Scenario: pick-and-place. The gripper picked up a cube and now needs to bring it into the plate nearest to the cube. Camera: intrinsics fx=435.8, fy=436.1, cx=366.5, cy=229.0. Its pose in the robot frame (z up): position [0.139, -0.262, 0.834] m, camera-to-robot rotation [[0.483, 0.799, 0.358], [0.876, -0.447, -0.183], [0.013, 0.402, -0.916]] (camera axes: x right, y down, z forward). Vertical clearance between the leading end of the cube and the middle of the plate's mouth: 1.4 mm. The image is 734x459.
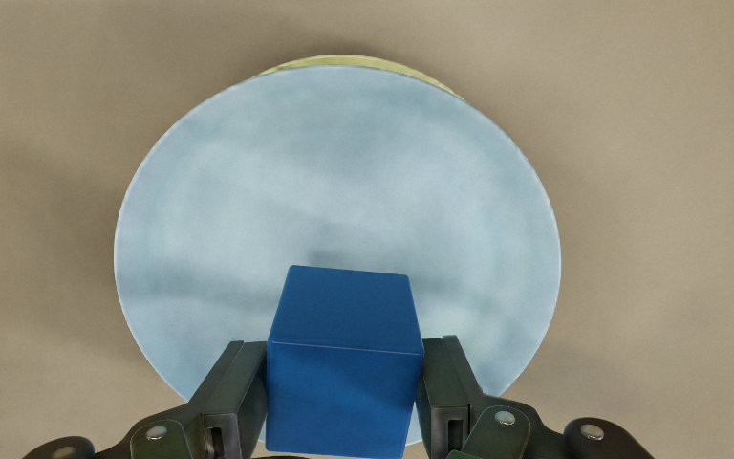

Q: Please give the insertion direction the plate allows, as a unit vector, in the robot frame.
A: [0.00, 0.00, -1.00]
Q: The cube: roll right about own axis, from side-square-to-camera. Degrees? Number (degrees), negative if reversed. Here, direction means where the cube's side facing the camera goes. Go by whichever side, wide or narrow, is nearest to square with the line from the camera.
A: +3
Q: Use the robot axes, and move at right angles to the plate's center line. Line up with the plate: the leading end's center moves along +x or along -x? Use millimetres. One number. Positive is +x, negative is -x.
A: -8
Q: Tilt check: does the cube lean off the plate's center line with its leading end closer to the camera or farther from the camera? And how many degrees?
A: 0°
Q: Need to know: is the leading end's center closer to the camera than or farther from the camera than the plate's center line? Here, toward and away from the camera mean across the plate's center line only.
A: Farther
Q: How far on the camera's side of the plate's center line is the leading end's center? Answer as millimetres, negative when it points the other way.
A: -9
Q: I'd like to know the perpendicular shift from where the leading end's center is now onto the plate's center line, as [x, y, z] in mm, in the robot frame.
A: [-8.4, 3.0, 0.0]
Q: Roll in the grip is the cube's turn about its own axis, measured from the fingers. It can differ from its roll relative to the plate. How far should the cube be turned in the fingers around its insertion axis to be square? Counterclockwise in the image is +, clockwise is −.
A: 8°
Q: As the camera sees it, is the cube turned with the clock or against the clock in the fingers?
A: with
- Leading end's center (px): (344, 318)
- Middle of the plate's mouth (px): (340, 298)
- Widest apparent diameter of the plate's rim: 438 px
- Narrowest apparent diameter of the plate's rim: 379 px
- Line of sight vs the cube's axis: 36°
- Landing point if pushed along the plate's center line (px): (344, 316)
